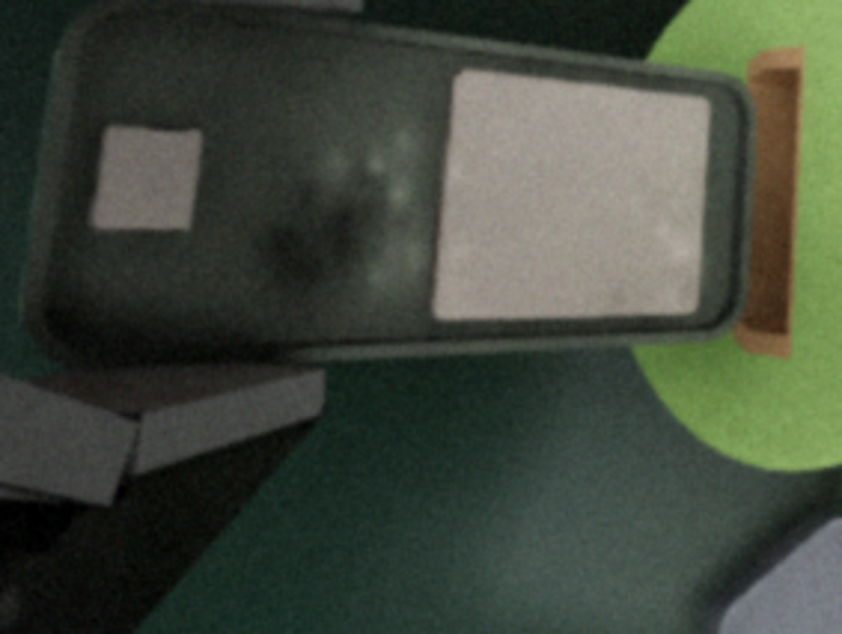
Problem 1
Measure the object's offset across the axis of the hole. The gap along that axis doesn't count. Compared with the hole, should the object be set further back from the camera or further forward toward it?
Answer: Further forward
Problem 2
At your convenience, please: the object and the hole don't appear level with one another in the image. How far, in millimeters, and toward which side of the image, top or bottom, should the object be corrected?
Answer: Toward the top, 1.9 mm
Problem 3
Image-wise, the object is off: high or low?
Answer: Low
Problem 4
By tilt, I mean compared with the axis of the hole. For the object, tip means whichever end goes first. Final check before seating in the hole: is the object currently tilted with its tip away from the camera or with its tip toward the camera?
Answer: It is tilted with its tip 10° toward the camera.
